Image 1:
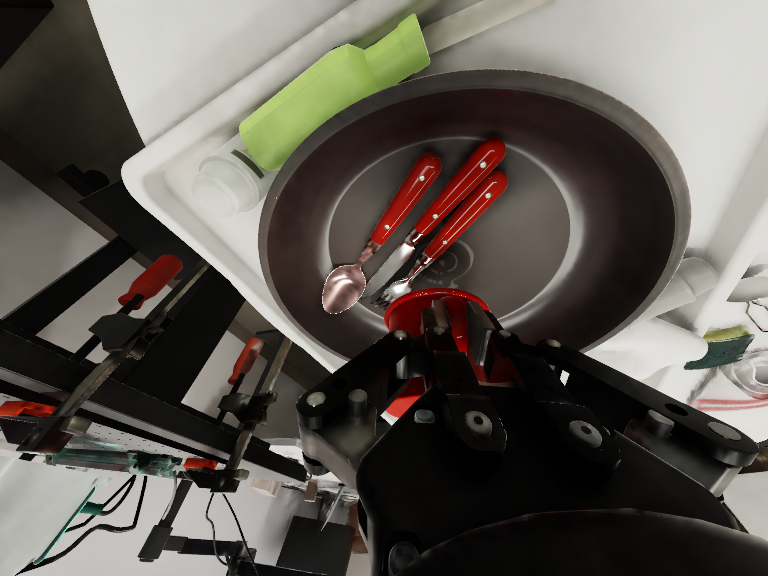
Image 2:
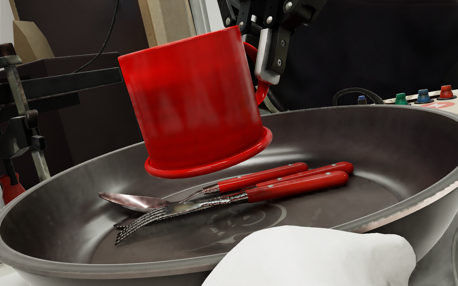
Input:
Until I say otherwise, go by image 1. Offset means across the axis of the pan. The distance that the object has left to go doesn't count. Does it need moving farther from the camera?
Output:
No.

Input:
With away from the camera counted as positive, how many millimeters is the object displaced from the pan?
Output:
13 mm

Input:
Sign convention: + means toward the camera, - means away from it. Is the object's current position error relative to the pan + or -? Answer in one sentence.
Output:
The error is -.

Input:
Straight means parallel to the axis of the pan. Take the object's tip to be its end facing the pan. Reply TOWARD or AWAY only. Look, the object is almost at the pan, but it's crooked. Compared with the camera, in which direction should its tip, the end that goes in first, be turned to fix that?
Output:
AWAY

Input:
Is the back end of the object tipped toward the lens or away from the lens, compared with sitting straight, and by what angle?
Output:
Away from the lens, 6°

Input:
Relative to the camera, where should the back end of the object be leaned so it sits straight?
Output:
Toward the camera

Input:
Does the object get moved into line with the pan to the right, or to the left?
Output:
right

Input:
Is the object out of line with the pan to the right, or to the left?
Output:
left
